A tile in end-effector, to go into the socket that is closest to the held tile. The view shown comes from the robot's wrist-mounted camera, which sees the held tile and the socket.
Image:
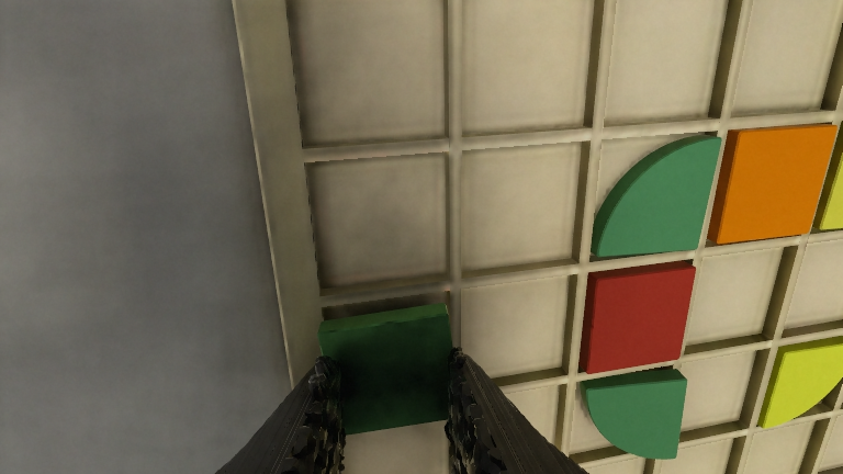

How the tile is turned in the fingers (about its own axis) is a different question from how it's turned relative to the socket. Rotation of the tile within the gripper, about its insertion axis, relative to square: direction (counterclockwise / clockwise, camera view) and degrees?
counterclockwise, 8.0°
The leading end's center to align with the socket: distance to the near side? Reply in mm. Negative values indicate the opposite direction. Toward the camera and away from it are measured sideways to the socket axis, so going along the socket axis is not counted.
0.3
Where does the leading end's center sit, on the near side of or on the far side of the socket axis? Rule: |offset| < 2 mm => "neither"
neither
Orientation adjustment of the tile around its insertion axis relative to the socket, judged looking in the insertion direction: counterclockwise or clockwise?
clockwise
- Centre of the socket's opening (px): [390, 354]
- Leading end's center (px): [393, 363]
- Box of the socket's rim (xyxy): [319, 290, 452, 415]
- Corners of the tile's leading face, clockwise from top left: [319, 320], [445, 301], [459, 403], [345, 420]
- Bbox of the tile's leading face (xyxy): [319, 301, 459, 420]
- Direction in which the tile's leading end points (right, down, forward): [-0.06, -0.34, 0.94]
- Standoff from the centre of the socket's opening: 3.2 mm
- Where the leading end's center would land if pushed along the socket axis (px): [391, 355]
